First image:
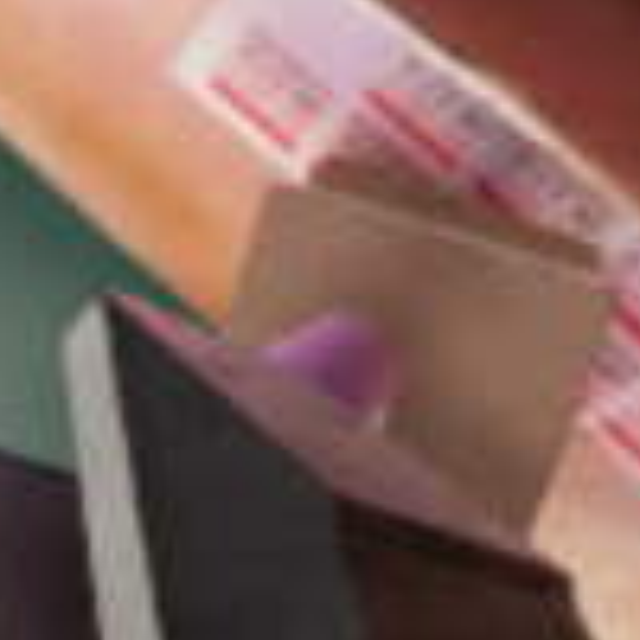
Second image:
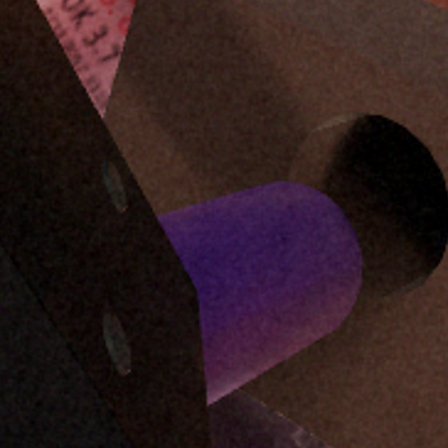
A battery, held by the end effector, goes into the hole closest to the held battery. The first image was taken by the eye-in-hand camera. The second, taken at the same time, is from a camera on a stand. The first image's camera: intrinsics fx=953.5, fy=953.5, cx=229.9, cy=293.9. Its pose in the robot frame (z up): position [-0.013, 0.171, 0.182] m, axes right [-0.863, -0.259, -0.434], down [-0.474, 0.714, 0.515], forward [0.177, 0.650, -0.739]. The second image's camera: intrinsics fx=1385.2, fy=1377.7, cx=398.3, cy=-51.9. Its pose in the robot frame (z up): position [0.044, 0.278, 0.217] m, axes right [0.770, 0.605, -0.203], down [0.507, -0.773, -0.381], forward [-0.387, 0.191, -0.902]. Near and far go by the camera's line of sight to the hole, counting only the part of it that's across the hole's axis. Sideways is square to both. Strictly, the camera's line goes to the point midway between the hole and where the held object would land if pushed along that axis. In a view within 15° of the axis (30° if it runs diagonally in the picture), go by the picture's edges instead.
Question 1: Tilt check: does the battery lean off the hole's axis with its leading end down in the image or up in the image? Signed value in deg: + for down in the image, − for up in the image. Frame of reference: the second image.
0.3
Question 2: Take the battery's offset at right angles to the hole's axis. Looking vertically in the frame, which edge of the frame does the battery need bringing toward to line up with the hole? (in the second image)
The top edge
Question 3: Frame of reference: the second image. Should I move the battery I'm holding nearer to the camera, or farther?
I should move it nearer.
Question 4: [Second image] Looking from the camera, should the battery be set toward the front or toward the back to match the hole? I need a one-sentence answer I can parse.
It should be set toward the front.
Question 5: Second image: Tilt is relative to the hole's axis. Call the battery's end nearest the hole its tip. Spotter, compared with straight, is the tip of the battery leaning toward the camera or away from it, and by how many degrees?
Away from the camera, 10.0°
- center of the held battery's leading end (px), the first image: (348, 364)
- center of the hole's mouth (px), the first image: (328, 383)
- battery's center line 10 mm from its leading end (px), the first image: (329, 381)
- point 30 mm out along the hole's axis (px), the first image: (295, 425)
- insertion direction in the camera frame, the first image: [0.25, -0.10, 0.96]
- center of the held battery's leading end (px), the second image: (290, 260)
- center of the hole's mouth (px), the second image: (365, 206)
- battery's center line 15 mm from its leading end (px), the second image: (230, 287)
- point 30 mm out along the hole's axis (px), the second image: (212, 271)
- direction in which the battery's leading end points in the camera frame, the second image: [0.33, 0.04, 0.94]
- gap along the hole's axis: 8.7 mm
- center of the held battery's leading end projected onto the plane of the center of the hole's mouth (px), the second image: (330, 243)
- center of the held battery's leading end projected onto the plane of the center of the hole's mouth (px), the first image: (355, 355)
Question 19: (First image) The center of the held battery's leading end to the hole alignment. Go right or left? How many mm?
4.6 mm left
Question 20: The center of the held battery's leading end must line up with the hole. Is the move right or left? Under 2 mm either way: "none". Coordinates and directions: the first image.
left
